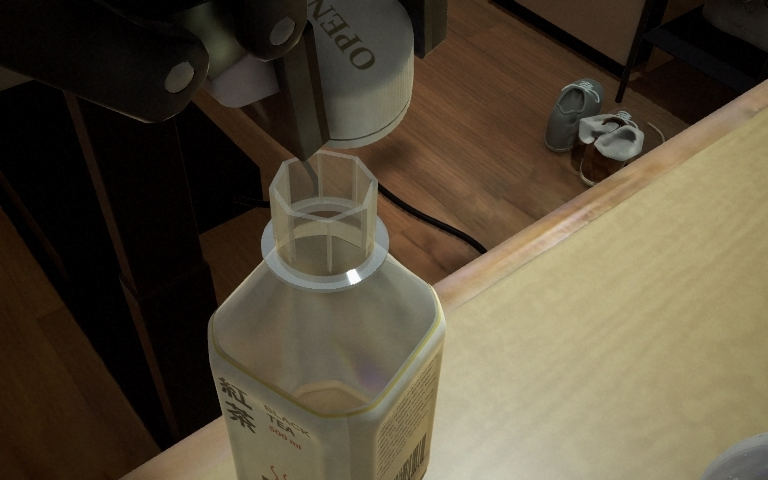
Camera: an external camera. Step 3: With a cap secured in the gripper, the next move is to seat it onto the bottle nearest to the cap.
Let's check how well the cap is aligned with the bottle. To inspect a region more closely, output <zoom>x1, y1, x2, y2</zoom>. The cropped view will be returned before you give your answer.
<zoom>130, 0, 490, 360</zoom>
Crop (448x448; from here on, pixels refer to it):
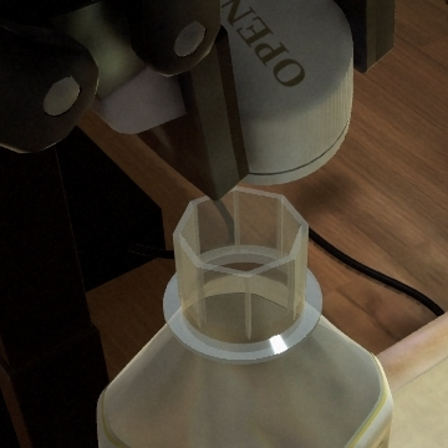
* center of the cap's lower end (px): [265, 110]
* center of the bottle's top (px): [241, 229]
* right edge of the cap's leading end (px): [351, 108]
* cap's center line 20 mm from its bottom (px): [261, 43]
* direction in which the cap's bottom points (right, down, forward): [-0.02, 0.36, 0.93]
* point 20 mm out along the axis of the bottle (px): [239, 145]
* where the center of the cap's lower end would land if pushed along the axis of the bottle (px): [266, 198]

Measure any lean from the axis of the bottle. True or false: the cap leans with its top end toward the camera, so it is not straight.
True

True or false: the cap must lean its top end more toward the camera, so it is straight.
False

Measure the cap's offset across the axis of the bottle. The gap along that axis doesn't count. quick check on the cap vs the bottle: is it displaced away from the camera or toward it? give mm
away from the camera, 9.0 mm

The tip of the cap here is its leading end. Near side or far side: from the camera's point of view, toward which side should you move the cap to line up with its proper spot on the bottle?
Near side

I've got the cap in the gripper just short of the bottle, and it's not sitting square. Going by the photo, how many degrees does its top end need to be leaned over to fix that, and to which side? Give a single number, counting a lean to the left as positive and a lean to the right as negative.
-2°

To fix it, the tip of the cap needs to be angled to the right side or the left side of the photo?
It needs to be angled to the left side.
